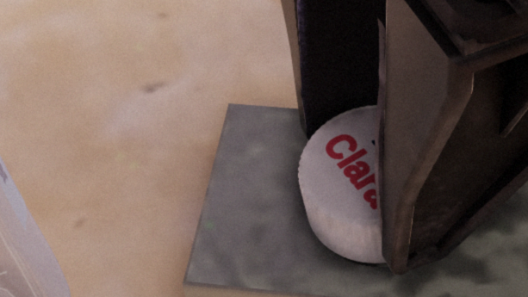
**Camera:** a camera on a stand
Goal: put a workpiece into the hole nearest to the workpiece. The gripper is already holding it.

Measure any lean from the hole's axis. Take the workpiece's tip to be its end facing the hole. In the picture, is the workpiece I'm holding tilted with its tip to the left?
No

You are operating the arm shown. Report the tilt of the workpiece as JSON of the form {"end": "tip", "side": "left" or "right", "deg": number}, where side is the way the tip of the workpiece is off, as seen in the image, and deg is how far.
{"end": "tip", "side": "right", "deg": 6}

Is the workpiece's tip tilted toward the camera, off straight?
No.

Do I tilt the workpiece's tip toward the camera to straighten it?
Yes.
